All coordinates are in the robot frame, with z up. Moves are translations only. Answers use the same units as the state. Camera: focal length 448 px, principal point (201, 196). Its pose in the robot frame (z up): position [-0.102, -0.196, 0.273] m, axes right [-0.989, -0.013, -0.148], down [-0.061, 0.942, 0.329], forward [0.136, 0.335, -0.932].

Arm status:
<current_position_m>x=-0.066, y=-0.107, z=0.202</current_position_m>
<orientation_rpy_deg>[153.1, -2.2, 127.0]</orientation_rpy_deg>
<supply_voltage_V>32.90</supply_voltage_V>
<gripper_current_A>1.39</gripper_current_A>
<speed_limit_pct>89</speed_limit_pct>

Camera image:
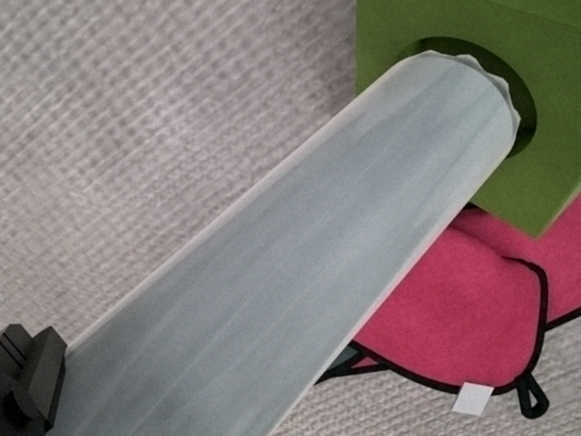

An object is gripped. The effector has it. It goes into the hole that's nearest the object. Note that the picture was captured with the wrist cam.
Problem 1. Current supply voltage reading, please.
32.90 V

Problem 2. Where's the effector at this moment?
x=-0.066, y=-0.107, z=0.202
